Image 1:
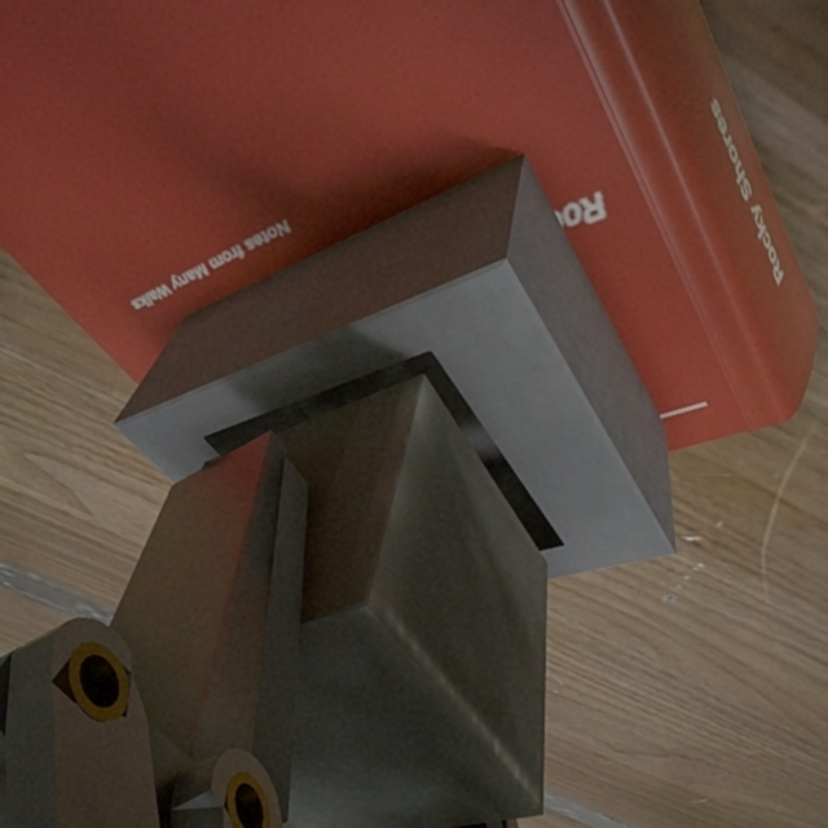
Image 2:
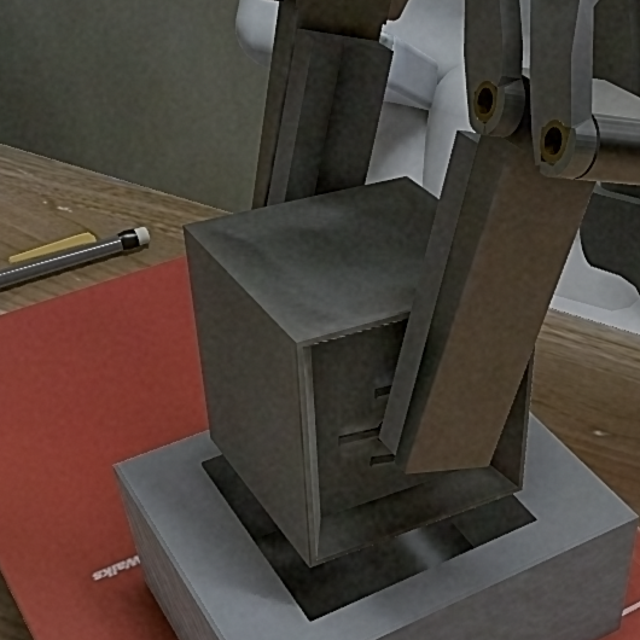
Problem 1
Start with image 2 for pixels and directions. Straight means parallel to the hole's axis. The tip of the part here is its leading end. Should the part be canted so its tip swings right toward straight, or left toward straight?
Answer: Right

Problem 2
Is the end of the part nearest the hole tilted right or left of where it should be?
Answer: left

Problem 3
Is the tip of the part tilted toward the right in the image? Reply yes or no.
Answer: no

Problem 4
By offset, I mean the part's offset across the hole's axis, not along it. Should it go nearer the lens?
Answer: Yes

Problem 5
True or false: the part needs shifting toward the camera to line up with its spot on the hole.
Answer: True

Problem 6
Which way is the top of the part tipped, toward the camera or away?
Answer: away

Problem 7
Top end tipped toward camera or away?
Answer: away

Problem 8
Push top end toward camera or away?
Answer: toward
